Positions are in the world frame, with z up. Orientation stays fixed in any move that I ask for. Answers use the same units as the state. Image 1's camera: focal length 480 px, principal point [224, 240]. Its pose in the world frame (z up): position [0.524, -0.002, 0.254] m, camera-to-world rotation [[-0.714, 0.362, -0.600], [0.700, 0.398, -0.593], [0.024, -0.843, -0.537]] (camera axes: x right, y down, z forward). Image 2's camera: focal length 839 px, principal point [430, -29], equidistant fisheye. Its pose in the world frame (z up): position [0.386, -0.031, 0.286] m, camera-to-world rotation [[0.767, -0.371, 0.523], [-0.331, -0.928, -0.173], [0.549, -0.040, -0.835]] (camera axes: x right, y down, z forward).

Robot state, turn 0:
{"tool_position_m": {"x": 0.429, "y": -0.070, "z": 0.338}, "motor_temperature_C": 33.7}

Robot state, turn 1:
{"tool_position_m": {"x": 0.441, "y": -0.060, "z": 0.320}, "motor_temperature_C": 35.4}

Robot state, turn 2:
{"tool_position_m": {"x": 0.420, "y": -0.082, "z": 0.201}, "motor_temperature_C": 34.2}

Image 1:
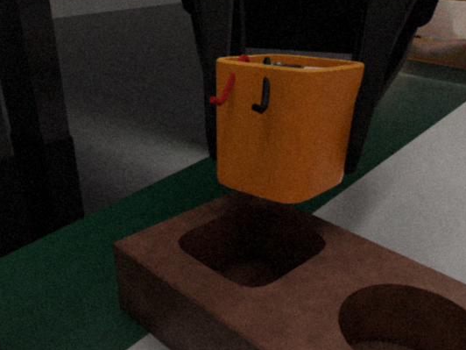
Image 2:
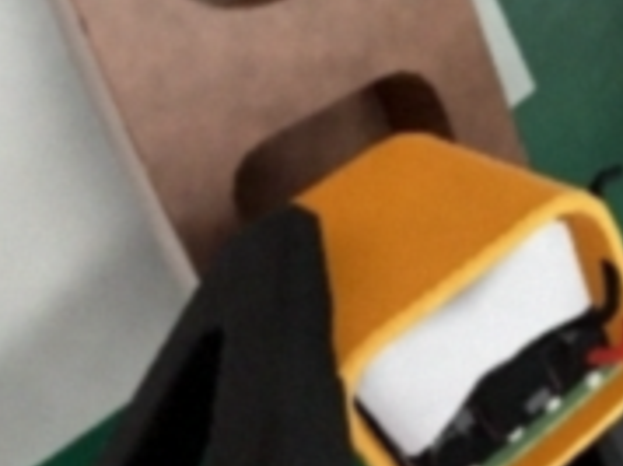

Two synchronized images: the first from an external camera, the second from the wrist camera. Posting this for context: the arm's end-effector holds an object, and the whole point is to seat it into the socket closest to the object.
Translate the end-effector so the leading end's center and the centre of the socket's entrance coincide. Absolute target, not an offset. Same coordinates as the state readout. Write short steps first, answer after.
Now at {"x": 0.420, "y": -0.082, "z": 0.201}
Move by {"x": 0.010, "y": -0.001, "z": -0.017}
x: 0.420 + 0.010 = 0.430
y: -0.082 - 0.001 = -0.083
z: 0.201 - 0.017 = 0.184
Answer: {"x": 0.430, "y": -0.083, "z": 0.184}
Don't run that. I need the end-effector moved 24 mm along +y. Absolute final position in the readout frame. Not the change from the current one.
{"x": 0.420, "y": -0.058, "z": 0.201}
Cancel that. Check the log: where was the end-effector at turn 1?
{"x": 0.441, "y": -0.060, "z": 0.320}
